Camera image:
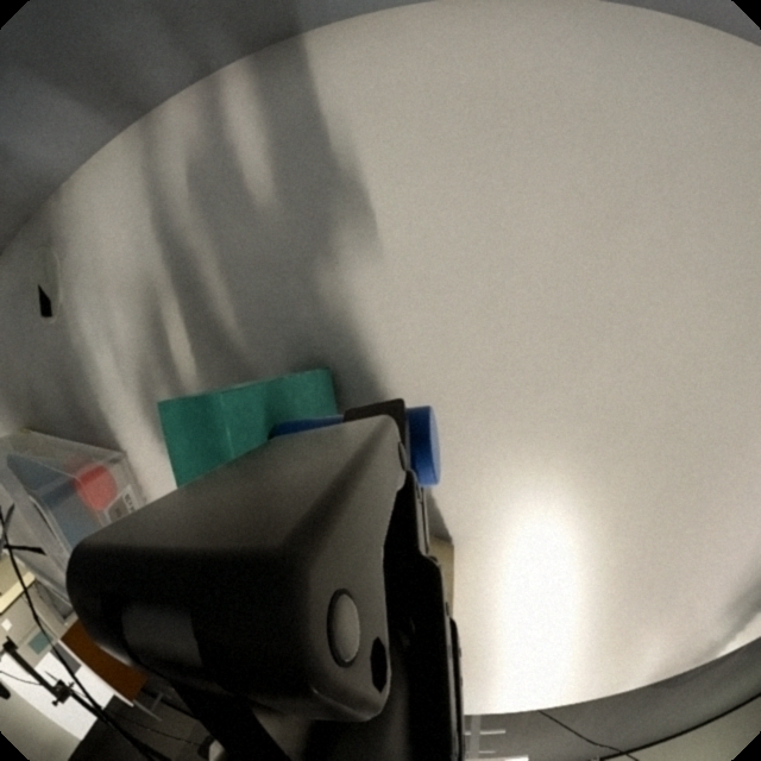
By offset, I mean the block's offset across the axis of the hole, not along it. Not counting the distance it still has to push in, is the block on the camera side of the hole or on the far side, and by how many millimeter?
On the camera side, 2.2 mm.
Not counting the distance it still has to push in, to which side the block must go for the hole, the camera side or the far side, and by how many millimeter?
To the far side, 2.2 mm.
